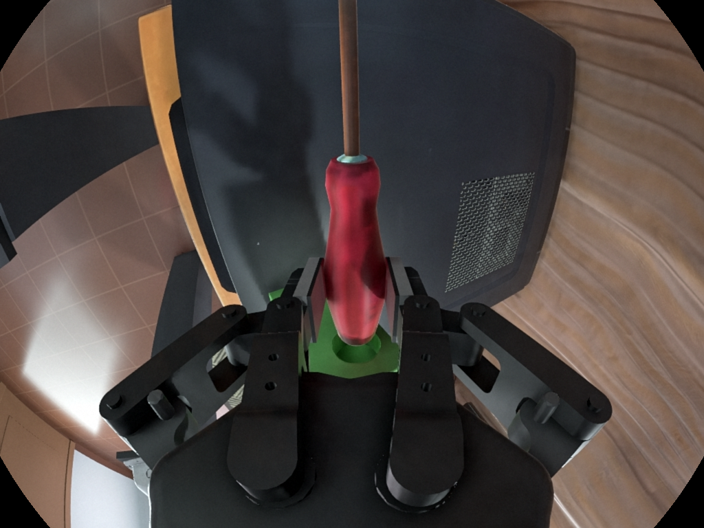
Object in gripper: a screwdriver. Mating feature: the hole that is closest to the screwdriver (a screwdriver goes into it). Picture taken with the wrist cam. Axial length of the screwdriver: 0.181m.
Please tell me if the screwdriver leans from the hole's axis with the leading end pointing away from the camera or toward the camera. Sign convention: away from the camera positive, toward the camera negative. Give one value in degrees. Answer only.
1

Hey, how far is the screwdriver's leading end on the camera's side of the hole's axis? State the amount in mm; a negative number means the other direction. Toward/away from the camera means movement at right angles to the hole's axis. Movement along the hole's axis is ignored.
-3.3

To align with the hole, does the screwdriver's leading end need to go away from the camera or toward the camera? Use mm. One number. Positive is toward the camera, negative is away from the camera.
3.3
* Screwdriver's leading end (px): (356, 336)
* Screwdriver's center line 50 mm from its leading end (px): (354, 265)
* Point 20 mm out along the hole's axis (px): (355, 319)
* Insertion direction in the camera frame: [0.03, 0.83, 0.56]
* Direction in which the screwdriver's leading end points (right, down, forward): [0.03, 0.82, 0.57]
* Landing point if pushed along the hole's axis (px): (356, 339)
